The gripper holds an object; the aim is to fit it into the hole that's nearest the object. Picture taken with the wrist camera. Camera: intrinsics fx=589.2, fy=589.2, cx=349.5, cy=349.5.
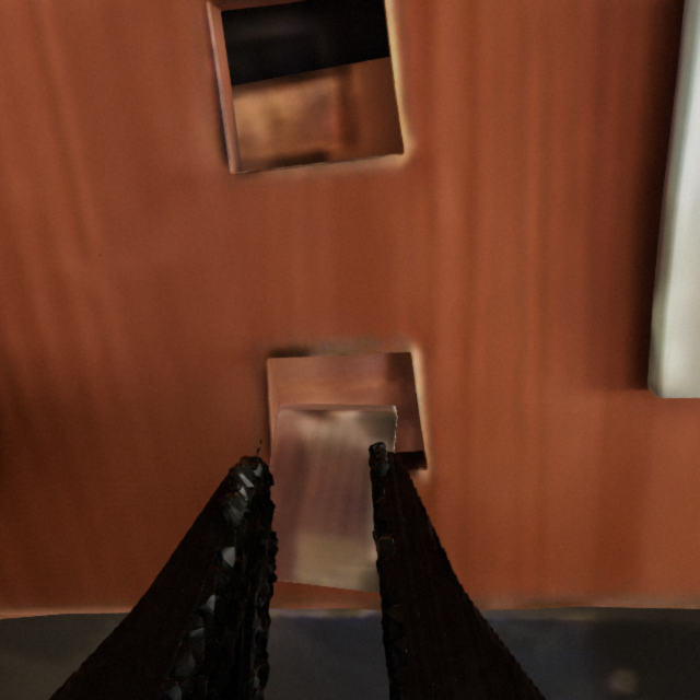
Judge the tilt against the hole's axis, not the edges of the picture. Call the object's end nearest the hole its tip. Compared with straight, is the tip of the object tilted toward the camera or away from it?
The tip is tilted 12° away from the camera.

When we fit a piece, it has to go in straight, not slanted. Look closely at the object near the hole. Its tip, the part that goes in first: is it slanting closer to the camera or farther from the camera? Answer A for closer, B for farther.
B

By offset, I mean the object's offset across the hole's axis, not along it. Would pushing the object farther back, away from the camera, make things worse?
Yes

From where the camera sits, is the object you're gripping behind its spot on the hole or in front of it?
Behind
